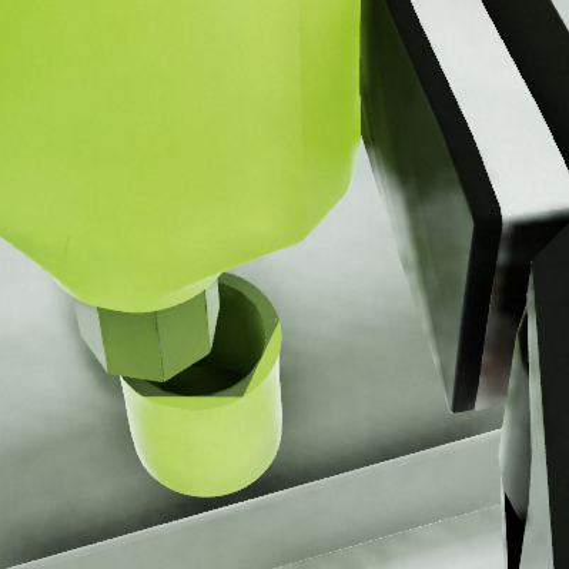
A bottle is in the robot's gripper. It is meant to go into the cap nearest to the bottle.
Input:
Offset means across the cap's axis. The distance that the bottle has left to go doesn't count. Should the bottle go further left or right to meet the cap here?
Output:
right
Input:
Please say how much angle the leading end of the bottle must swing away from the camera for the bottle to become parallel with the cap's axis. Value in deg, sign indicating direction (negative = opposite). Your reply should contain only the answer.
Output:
-4
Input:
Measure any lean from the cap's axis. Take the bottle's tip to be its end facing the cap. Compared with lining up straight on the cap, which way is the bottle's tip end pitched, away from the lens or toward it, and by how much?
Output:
Away from the lens, 4°
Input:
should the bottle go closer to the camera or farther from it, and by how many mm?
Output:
farther from the camera, 8.5 mm
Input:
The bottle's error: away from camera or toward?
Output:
Toward the camera.
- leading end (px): (150, 319)
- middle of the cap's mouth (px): (195, 335)
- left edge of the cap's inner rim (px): (125, 345)
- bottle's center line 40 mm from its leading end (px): (113, 25)
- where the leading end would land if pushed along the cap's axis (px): (162, 405)
